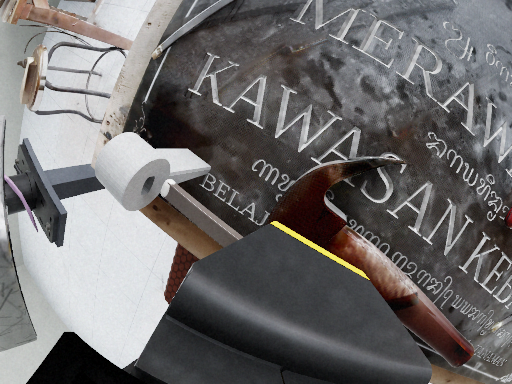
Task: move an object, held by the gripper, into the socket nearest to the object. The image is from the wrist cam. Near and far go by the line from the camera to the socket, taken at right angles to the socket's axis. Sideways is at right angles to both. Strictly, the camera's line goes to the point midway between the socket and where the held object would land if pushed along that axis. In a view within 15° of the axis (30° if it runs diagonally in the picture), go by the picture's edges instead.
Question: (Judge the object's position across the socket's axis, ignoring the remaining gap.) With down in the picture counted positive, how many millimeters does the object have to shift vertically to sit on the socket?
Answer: 5.5 mm
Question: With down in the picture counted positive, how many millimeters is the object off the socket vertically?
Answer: -5.5 mm
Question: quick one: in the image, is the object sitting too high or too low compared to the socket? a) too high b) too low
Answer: a
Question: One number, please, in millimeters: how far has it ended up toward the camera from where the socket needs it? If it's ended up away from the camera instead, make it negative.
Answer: +2.5 mm
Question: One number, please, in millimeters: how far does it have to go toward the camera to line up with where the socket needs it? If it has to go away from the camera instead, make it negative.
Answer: -2.5 mm
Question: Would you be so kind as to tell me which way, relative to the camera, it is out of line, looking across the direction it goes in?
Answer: Toward the camera
